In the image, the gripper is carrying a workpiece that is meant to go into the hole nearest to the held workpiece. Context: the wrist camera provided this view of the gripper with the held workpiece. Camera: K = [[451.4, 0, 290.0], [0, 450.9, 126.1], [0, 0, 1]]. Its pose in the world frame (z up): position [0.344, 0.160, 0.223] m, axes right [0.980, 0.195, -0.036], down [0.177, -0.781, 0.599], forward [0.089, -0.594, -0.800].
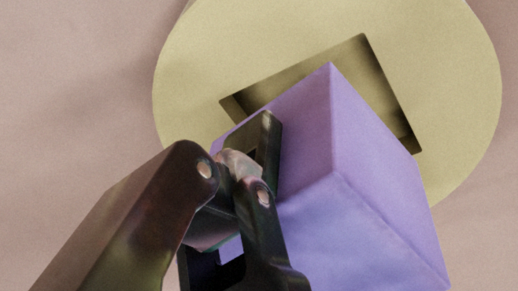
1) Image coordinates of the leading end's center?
(314, 151)
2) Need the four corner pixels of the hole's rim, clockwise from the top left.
(217, 101), (363, 31), (423, 151), (293, 198)
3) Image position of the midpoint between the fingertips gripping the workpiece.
(312, 181)
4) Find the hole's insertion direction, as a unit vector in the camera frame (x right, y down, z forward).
[0.04, -0.60, 0.80]
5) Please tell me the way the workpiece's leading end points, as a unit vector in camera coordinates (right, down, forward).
[0.05, -0.58, 0.81]
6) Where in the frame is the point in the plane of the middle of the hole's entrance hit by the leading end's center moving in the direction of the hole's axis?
(314, 132)
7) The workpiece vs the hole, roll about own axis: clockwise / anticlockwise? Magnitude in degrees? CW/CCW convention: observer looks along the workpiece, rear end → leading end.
Anticlockwise, 11 degrees
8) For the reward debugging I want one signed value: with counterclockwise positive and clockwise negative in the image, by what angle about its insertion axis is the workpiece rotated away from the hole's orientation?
11°
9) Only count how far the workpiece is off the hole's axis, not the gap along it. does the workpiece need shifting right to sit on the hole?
yes
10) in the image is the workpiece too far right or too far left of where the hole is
too far left
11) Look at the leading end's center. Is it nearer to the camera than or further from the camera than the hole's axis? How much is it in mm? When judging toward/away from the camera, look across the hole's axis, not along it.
Further, 2.9 mm
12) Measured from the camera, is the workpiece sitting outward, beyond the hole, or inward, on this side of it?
Outward
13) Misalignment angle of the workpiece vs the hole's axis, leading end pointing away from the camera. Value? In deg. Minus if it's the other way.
1
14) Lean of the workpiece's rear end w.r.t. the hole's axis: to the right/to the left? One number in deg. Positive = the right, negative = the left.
-1
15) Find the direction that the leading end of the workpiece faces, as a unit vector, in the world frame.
[0.02, -0.02, -1.00]
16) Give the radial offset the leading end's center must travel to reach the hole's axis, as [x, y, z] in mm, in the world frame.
[3.1, 3.8, 0.0]
